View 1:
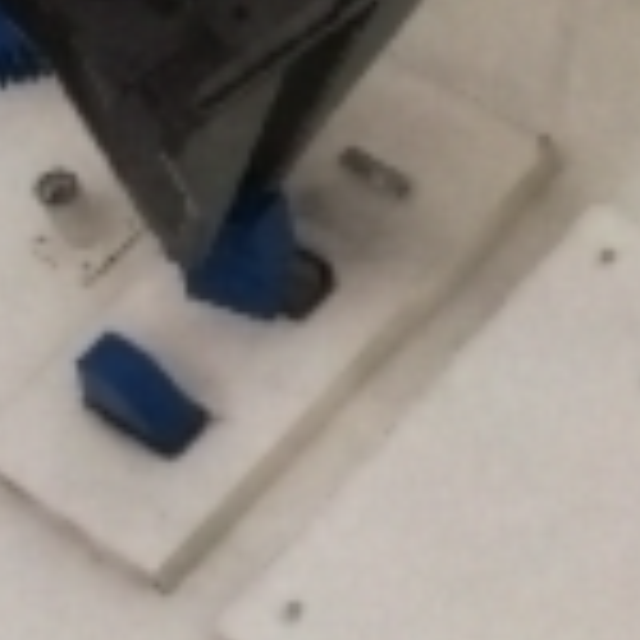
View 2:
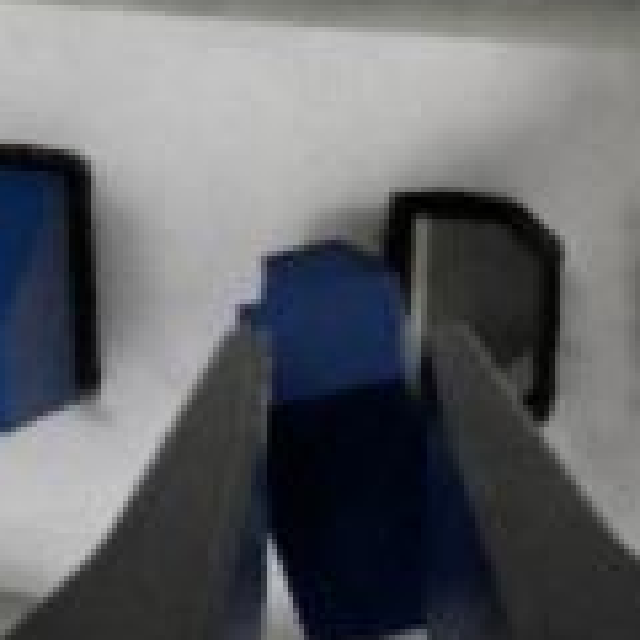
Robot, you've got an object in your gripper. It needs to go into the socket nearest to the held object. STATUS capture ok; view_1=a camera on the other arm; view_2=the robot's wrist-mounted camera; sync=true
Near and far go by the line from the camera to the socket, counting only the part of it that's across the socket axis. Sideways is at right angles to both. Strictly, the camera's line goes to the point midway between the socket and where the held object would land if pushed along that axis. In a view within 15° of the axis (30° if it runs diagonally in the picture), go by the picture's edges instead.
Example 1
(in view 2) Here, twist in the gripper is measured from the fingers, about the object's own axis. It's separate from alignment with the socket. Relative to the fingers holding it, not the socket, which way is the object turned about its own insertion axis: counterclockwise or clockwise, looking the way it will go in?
Counterclockwise

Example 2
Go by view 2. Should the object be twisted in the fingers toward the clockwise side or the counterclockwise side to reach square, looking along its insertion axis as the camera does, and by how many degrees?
the clockwise side, 15.3 degrees

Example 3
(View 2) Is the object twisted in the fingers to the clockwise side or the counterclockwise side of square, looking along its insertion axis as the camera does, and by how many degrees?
the counterclockwise side, 15.3 degrees

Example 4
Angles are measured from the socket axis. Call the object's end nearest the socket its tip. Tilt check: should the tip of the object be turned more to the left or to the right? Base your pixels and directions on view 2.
right

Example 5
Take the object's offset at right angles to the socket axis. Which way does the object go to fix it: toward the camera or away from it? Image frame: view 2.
Toward the camera, 2.3 mm.

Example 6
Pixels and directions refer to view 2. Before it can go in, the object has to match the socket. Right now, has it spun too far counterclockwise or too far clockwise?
counterclockwise

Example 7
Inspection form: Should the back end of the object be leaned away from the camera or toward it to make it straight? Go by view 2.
The back end should be leaned 3.3° away from the camera.

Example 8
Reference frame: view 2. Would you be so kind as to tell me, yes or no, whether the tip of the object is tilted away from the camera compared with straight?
Yes

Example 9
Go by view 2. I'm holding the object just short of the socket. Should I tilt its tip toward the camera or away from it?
Toward the camera.

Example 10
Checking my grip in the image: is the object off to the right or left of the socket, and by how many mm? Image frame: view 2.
Left, 8.9 mm

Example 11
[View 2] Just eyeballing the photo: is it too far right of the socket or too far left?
It's too far left.

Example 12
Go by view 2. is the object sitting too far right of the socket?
no
